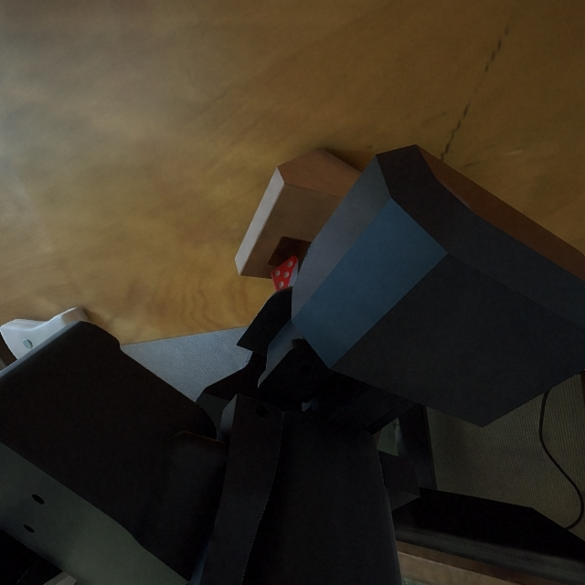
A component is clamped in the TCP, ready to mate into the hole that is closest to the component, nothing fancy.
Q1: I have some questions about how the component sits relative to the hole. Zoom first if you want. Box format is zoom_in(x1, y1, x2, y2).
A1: zoom_in(240, 200, 340, 300)
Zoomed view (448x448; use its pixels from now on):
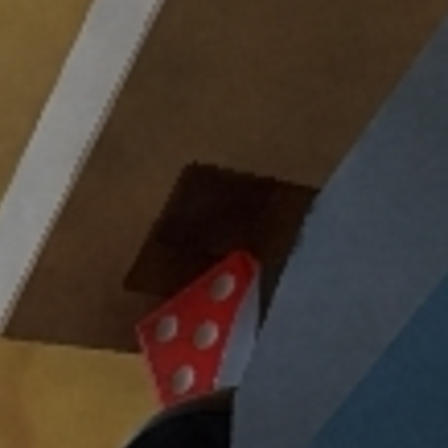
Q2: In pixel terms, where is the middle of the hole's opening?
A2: (224, 240)
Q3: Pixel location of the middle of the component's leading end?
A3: (224, 315)
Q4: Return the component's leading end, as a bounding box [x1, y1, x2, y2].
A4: [129, 244, 316, 381]
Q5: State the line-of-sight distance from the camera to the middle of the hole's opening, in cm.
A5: 18.6 cm
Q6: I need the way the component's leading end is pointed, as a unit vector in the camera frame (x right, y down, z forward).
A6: [-0.24, -0.74, 0.63]
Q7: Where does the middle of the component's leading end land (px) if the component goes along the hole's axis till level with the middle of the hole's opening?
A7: (219, 303)
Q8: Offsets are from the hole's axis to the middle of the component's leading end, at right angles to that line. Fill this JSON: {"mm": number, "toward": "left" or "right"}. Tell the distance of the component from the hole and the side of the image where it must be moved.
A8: {"mm": 3.0, "toward": "right"}
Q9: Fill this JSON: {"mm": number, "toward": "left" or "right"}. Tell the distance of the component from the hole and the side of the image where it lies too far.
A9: {"mm": 3.0, "toward": "left"}
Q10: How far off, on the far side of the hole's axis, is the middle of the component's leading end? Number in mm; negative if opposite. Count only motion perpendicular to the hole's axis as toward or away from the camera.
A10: 9.3
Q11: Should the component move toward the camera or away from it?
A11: toward
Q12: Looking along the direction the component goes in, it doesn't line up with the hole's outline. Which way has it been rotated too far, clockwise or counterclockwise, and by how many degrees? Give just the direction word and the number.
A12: clockwise 26
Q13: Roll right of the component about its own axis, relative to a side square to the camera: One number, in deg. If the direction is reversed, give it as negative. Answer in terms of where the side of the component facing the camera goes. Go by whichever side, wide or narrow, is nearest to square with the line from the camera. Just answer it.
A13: -26
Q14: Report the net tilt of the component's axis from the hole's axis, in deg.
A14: 2
